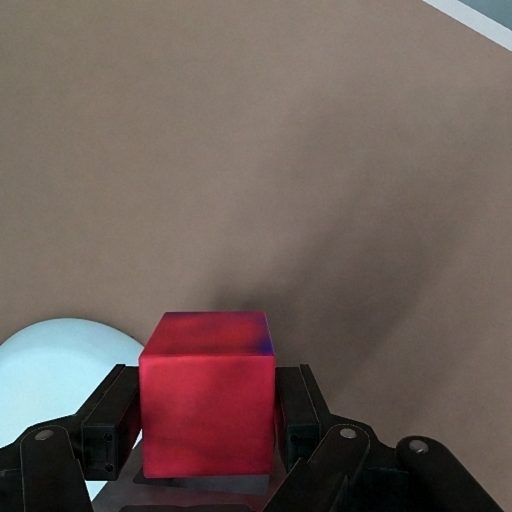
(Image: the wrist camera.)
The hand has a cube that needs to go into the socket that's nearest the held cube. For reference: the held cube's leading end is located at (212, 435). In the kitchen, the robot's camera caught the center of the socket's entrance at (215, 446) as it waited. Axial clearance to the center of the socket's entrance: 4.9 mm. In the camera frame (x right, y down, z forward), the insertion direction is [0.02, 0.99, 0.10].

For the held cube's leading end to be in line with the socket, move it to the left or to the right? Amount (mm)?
1.0 mm right
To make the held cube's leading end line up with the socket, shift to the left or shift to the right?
Right
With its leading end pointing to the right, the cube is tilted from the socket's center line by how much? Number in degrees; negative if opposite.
-1
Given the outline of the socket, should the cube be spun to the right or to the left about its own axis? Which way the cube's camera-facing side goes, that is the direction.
Left
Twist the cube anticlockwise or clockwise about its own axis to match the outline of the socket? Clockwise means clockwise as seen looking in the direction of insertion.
Clockwise
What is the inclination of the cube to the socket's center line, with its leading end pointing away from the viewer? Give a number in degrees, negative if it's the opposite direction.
4
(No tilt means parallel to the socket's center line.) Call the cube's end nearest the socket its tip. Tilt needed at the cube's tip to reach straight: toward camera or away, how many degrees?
Toward, 4°
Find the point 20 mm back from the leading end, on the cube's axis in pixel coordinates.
(212, 394)
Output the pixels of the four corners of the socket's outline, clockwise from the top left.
(180, 411), (280, 417), (265, 495), (130, 483)
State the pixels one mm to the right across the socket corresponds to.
2.3
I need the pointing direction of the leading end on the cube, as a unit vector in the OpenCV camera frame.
[-0.01, 0.98, 0.17]
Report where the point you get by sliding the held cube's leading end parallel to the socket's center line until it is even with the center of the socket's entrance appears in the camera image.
(213, 446)
